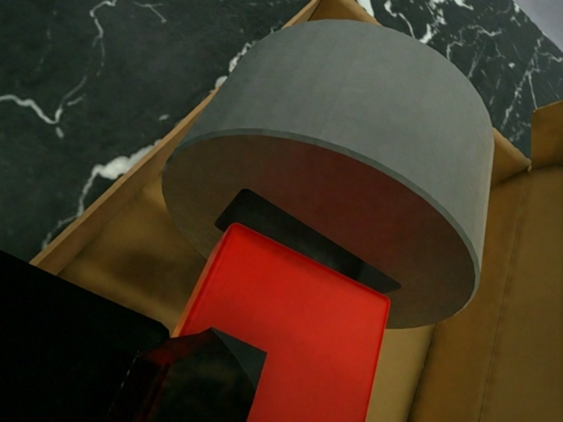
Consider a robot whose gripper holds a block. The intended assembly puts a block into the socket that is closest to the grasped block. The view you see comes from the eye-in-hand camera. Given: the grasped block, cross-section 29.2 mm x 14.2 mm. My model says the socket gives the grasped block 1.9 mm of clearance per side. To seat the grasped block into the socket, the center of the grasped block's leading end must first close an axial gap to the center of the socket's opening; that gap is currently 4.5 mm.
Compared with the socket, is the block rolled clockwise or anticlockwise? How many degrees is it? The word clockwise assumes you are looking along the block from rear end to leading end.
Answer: 4° anticlockwise

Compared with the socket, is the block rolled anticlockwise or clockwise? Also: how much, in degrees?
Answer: 4° anticlockwise

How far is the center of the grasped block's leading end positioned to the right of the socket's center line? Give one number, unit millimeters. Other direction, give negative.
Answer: 0

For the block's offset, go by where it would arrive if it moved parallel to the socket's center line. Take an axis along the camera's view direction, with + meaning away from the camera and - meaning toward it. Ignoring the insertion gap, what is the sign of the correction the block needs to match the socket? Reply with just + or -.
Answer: +

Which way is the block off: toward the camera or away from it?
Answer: Toward the camera, 3 mm.

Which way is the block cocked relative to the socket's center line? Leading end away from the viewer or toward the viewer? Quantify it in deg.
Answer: 4° toward

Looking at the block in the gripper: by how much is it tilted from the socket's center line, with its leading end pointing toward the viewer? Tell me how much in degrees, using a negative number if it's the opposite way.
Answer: 4

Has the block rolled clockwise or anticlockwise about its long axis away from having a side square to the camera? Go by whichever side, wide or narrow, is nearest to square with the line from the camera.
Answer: Clockwise
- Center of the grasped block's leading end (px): (299, 270)
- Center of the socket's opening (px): (303, 254)
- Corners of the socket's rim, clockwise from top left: (244, 185), (405, 287), (347, 305), (212, 225)
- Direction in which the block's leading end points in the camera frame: [0.33, -0.81, 0.48]
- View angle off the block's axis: 68°
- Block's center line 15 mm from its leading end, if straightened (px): (266, 353)
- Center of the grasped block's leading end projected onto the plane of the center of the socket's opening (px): (308, 248)
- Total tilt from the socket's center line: 4°
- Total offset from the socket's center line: 3 mm
